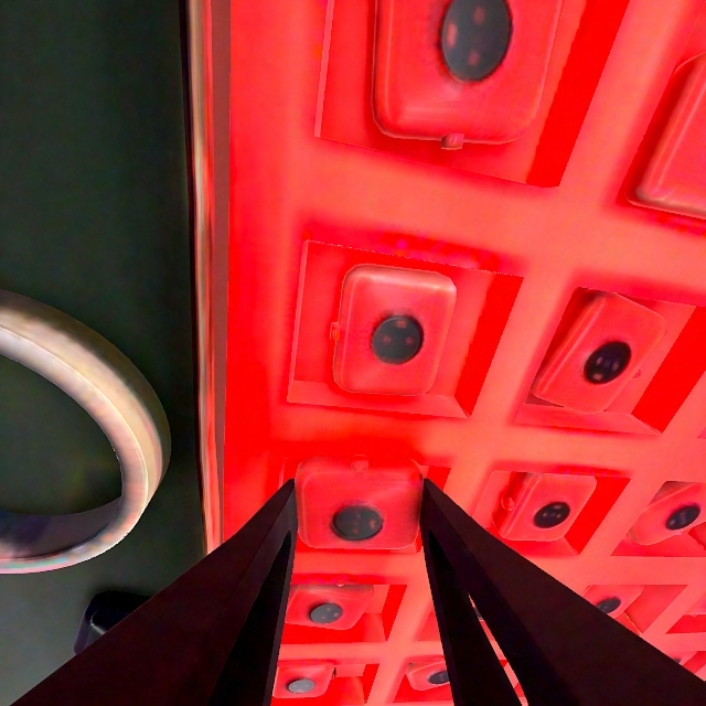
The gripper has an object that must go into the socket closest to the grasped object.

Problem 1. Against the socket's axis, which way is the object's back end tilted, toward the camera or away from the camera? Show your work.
If it were straight, the object would be seen about 49° from end-on
It's seen about 46° from end-on
Its back end leans 49 - 46 = 3° toward the camera, so its leading end points away from the camera
Final answer: Toward

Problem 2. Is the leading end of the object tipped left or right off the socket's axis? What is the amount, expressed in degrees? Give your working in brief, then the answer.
Leading end at (358, 494)
10 mm back along its center line: (358, 519)
If it were straight, that would be at (361, 520)
The difference has a component of 2.9 px left
At about 3.16 px/mm, that's 2.9 / 3.16 = 0.9 mm
Its back end leans asin(0.9 / 10) = 5° that way, so its leading end points right
Final answer: Right, 5°

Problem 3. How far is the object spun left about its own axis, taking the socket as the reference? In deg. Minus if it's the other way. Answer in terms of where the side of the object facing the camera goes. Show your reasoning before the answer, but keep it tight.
Across its leading end, its midline runs from (298, 493) to (417, 494)
Matched to the socket, that would run from (299, 486) to (416, 501)
So it's rolled about 9° left
Final answer: 9

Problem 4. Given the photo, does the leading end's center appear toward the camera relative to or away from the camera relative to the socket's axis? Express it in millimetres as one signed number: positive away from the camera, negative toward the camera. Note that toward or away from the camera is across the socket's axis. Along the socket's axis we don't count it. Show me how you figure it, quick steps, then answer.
Leading end at (358, 494), socket at (358, 510)
Gap along the axis ≈ 5.0 mm
Pushed straight in, it lands at (356, 482)
Its miss has a component of 27.4 px toward the camera
Scale that way ≈ 1.94 px/mm
Offset = 27.4 / 1.94 = 14.1 mm
Final answer: -14.1

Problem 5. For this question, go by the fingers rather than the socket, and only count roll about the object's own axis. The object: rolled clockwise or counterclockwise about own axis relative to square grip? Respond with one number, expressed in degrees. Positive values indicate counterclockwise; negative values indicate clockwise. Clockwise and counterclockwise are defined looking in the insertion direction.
-1

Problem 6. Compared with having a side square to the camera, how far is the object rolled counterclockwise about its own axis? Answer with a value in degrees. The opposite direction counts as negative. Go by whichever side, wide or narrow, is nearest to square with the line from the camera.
-2

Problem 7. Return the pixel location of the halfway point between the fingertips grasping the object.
(358, 493)

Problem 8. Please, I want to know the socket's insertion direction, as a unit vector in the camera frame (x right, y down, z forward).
[-0.10, -0.41, 0.91]

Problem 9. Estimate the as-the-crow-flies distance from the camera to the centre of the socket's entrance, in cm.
13.2 cm

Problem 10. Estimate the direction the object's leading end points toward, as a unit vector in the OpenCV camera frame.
[0.00, -0.37, 0.93]

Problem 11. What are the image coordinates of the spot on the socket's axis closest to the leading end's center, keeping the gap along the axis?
(359, 522)
